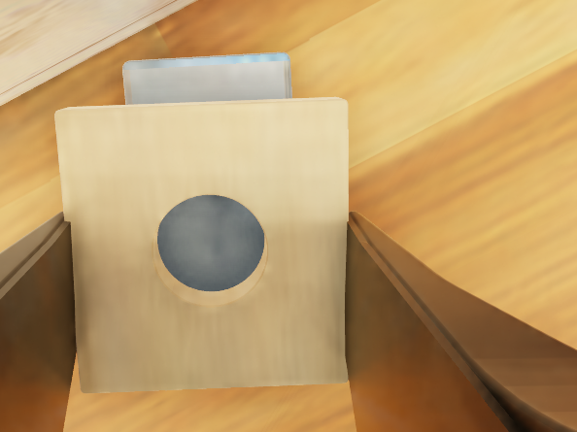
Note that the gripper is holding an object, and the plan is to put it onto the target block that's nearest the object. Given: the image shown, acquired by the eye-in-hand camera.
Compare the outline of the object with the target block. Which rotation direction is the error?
Clockwise
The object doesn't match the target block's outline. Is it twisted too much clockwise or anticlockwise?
clockwise
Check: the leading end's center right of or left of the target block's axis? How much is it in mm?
0.9 mm left
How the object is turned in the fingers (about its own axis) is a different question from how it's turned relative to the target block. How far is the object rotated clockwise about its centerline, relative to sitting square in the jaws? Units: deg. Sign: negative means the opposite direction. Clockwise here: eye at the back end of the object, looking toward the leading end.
-2.0
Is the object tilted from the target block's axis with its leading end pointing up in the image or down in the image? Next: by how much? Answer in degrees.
2.4 deg up
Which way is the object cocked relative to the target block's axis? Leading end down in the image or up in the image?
up
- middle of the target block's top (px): (217, 228)
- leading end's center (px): (210, 240)
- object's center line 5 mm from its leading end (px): (209, 247)
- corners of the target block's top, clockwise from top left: (119, 61), (290, 51), (308, 380), (151, 392)
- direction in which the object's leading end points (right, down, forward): [-0.06, -0.24, 0.97]
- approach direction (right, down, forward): [-0.04, -0.20, 0.98]
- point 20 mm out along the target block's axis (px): (214, 248)
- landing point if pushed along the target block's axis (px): (213, 226)
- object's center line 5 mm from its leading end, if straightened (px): (209, 246)
